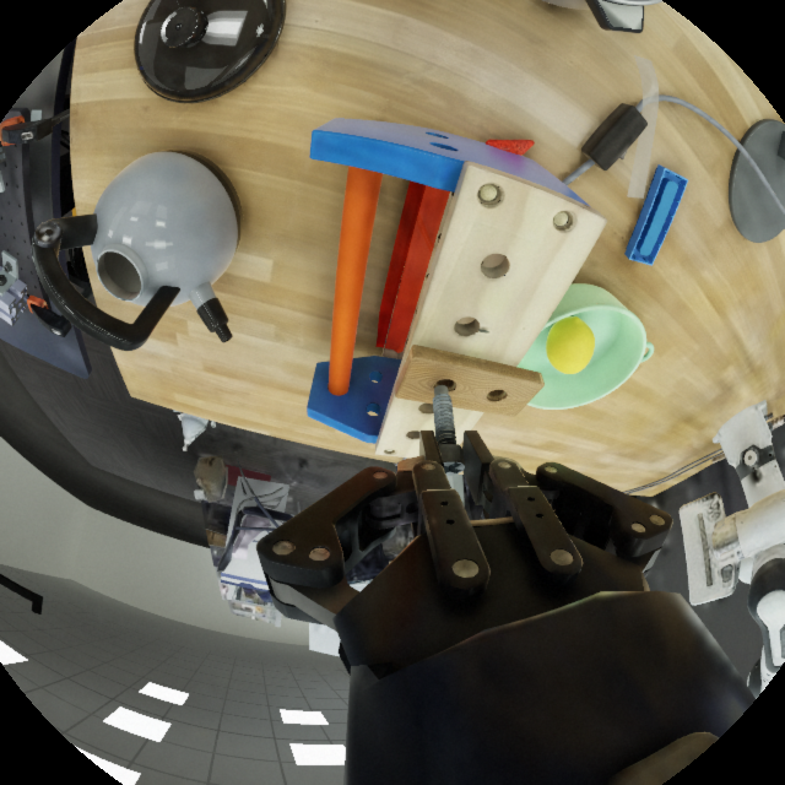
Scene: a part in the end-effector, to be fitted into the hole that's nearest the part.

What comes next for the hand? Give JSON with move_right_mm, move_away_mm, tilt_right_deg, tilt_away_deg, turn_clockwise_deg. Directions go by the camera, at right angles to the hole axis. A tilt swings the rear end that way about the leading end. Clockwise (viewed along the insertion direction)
{"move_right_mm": 2.7, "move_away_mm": 2.1, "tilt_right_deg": -1, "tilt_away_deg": 1, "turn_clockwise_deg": 0}
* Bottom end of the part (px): (440, 388)
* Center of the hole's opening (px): (445, 386)
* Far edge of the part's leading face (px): (441, 393)
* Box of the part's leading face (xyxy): [433, 384, 447, 393]
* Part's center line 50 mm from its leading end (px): (448, 465)
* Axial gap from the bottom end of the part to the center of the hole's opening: 3.1 mm
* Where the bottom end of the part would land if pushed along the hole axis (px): (440, 384)
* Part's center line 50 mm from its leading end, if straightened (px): (446, 466)
